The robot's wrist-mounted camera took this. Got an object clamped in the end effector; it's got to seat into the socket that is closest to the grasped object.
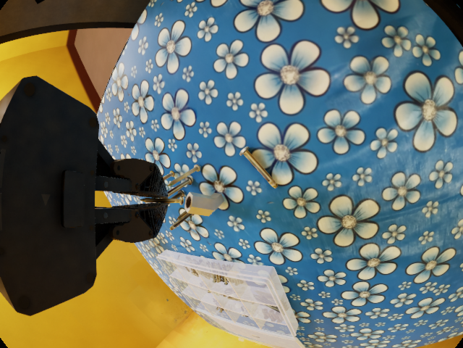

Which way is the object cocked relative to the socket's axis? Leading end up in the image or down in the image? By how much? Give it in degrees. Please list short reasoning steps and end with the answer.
Leading end at [183, 200]
30 mm back along its center line: [156, 200]
If it were straight, that would be at [157, 195]
The difference has a component of 4.7 px down in the image
At about 0.95 px/mm, that's 4.7 / 0.95 = 4.9 mm
Its back end leans asin(4.9 / 30) = 9° that way, so its leading end points up in the image
So: Up, 9 deg
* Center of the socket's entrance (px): [188, 202]
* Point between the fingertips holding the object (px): [164, 200]
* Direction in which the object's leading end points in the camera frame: [0.83, 0.07, 0.55]
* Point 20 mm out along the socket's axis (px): [171, 198]
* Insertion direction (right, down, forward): [0.81, 0.23, 0.54]
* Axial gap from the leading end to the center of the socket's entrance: 5.3 mm
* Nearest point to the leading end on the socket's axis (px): [184, 201]
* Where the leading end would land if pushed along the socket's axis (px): [187, 201]
